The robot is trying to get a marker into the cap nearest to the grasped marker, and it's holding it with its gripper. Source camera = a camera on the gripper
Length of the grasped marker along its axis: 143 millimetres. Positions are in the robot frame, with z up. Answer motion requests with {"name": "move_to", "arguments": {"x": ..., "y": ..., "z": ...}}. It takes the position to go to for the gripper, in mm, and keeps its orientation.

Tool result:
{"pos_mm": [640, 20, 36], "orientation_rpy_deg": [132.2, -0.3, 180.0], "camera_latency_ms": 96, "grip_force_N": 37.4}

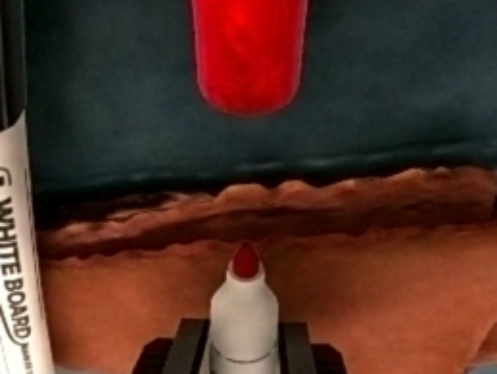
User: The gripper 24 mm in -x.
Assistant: {"name": "move_to", "arguments": {"x": 616, "y": 20, "z": 36}}
